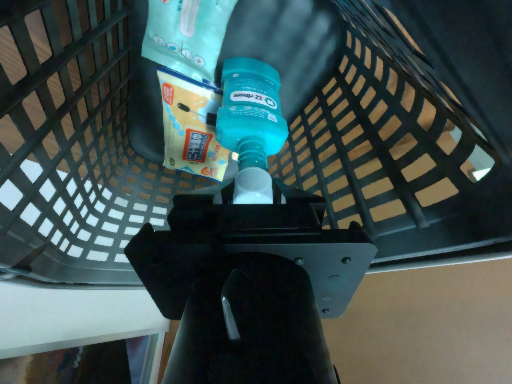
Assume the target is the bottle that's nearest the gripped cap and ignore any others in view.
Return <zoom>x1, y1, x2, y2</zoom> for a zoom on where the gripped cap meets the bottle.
<zoom>200, 150, 300, 250</zoom>
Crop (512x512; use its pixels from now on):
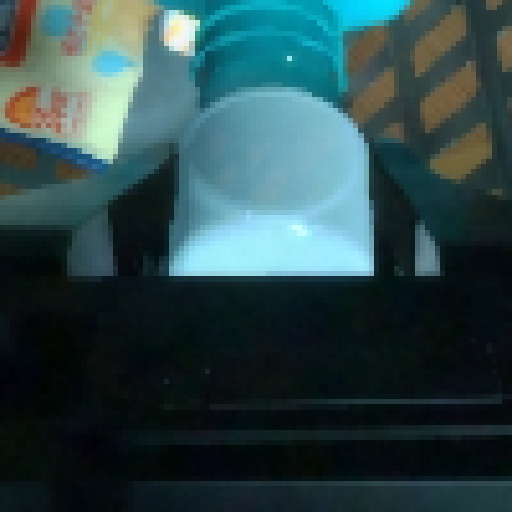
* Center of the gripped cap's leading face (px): (271, 148)
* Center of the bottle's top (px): (269, 107)
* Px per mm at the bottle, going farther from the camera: 3.2
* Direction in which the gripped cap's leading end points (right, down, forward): [-0.01, -0.75, 0.66]
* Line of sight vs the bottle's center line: 54°
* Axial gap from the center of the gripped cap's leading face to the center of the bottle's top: 7.6 mm
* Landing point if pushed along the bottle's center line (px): (270, 114)
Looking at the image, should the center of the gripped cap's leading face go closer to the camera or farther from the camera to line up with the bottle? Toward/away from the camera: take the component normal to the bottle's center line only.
Closer
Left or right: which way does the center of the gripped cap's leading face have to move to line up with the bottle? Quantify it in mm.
Left, 0.2 mm
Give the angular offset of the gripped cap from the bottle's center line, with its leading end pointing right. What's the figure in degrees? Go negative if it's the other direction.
1
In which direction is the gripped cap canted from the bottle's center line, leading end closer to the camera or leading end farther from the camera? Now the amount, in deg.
Farther, 12°
